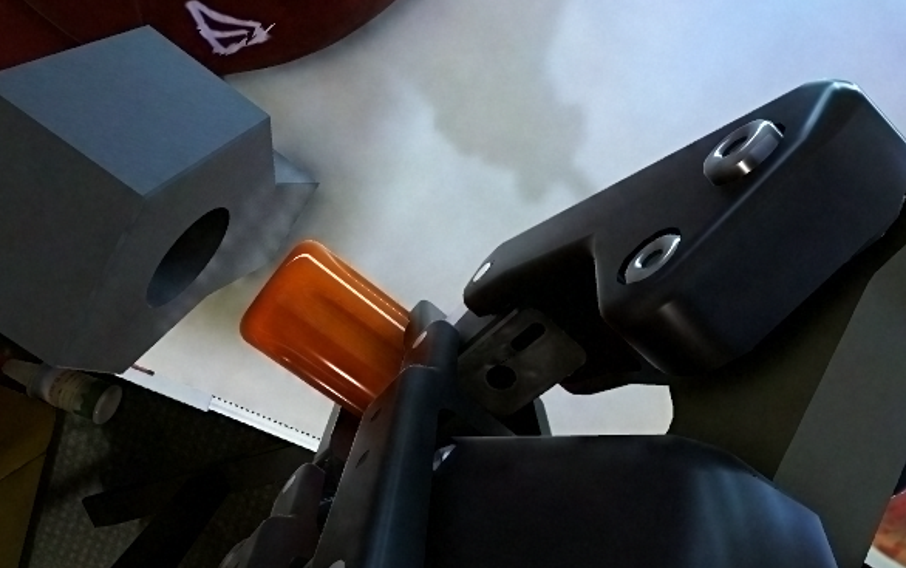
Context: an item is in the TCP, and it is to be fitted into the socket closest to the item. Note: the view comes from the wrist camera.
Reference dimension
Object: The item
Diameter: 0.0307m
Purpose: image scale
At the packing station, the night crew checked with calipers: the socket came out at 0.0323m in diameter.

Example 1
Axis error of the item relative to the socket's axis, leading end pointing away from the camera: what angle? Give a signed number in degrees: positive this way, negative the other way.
-7.1

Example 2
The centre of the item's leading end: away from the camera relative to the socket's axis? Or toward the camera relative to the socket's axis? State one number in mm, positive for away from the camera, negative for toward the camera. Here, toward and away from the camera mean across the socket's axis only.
-9.5

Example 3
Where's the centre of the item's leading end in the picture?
[269, 282]

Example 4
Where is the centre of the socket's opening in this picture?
[190, 258]

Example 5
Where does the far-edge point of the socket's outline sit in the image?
[205, 267]

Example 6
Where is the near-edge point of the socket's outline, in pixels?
[171, 246]

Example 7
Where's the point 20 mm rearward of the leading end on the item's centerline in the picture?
[333, 328]

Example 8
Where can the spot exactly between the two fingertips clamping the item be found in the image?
[408, 373]

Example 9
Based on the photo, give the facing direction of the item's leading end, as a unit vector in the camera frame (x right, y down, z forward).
[-0.78, -0.59, -0.21]

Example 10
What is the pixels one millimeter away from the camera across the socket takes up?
1.2

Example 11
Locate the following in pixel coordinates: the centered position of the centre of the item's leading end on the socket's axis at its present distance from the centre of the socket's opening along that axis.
[258, 306]

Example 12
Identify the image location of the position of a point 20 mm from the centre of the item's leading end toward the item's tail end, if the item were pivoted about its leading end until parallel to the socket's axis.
[334, 328]

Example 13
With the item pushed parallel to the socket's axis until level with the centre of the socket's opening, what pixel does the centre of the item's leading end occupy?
[196, 230]
